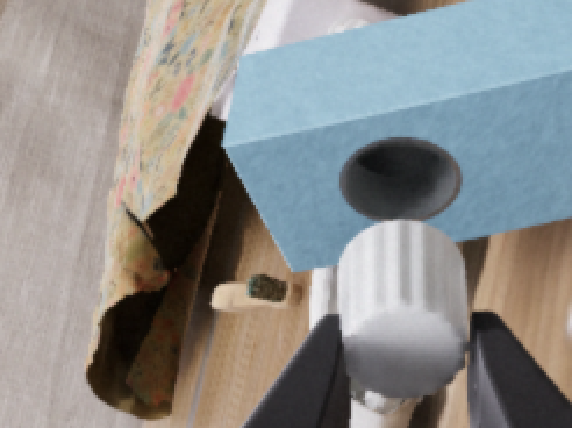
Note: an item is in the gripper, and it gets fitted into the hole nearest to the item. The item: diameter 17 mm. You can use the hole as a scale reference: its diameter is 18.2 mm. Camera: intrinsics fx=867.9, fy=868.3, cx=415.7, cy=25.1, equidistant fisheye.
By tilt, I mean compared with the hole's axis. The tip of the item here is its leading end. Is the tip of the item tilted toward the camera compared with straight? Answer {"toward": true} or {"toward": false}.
{"toward": false}
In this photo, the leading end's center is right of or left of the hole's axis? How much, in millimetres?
0 mm
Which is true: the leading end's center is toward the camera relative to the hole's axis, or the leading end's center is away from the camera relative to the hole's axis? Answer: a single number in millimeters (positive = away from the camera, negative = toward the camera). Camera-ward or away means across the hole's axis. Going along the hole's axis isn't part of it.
-10
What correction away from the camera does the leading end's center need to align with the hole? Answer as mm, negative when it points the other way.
+10
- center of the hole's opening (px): (400, 182)
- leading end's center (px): (401, 273)
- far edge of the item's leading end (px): (403, 323)
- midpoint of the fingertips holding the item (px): (408, 349)
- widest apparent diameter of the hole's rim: 111 px
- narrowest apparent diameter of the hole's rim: 78 px
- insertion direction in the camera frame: [-0.04, -0.56, 0.83]
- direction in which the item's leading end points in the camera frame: [-0.03, -0.29, 0.96]
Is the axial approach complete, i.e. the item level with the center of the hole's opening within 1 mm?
no
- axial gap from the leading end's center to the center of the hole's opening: 27 mm
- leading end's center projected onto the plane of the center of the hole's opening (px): (397, 138)
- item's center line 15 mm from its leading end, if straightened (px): (404, 365)
